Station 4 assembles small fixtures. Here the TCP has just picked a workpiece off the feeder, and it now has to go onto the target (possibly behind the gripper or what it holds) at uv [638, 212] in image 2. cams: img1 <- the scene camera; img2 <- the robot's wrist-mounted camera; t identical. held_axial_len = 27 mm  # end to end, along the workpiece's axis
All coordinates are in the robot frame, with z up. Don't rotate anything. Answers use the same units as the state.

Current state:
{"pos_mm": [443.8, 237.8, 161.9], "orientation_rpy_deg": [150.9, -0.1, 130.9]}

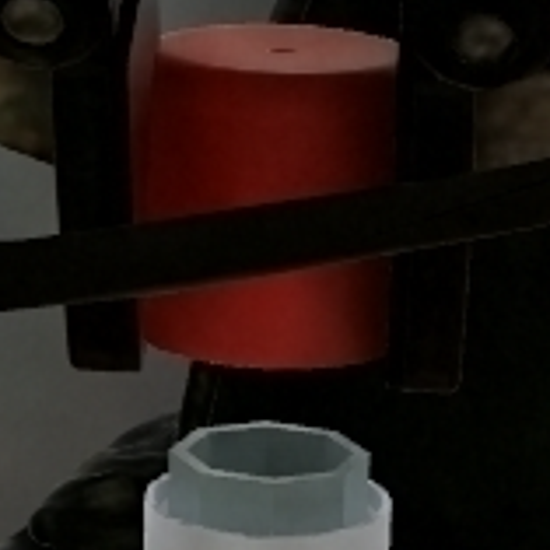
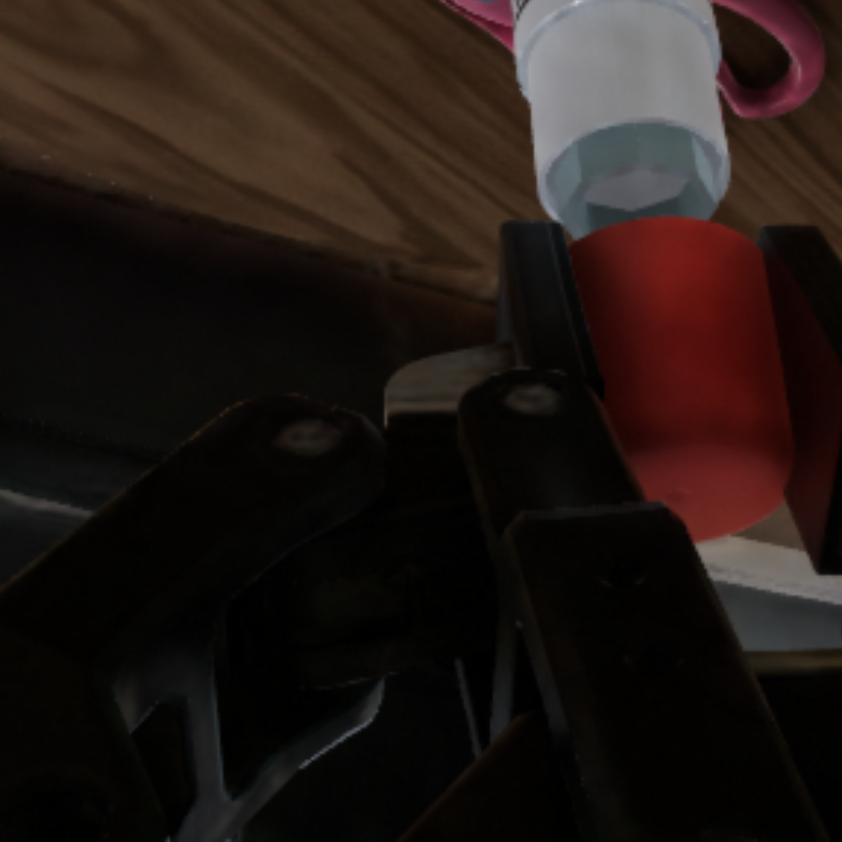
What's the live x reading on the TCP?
443.8
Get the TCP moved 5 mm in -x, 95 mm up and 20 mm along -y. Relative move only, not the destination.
[-5.0, -20.0, 95.0]
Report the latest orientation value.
[150.9, -0.1, 130.9]
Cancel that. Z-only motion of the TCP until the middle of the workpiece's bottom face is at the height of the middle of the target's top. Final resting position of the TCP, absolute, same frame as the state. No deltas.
[443.8, 237.8, 149.0]
